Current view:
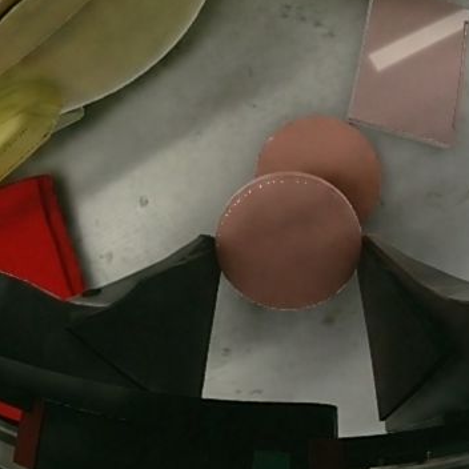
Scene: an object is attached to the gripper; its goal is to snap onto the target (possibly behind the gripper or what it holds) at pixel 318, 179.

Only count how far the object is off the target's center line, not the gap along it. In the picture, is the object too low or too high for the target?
It's too low in the picture.

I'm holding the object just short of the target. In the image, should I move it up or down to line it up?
up

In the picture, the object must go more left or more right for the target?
More right

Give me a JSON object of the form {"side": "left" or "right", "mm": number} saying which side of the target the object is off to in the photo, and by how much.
{"side": "left", "mm": 13.3}

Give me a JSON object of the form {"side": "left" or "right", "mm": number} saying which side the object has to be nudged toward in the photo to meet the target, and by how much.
{"side": "right", "mm": 13.3}

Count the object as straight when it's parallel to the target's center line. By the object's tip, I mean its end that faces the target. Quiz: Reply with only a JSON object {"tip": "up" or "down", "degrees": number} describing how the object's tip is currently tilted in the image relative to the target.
{"tip": "up", "degrees": 13}

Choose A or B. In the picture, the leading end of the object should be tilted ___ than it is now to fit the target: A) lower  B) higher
A

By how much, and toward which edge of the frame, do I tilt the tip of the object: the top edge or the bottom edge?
13° toward the bottom edge
